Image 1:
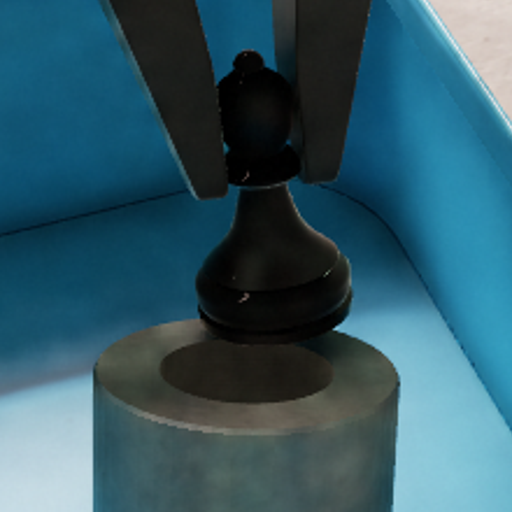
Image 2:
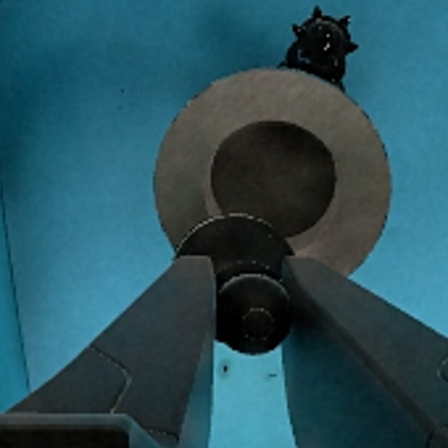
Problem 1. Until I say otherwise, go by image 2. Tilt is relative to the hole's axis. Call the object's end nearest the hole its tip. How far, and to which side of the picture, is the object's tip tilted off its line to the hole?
9° to the left
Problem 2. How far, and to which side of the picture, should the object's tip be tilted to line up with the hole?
9° to the right
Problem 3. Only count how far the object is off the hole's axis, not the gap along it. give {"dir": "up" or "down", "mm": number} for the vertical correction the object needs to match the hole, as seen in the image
{"dir": "up", "mm": 13}
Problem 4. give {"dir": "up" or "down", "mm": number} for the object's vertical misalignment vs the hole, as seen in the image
{"dir": "down", "mm": 13}
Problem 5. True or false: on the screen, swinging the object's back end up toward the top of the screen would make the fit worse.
True
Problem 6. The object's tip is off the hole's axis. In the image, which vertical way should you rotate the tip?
Up
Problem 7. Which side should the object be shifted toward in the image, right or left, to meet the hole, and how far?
Right, 6 mm
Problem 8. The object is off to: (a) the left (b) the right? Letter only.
a
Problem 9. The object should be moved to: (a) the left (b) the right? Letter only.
b
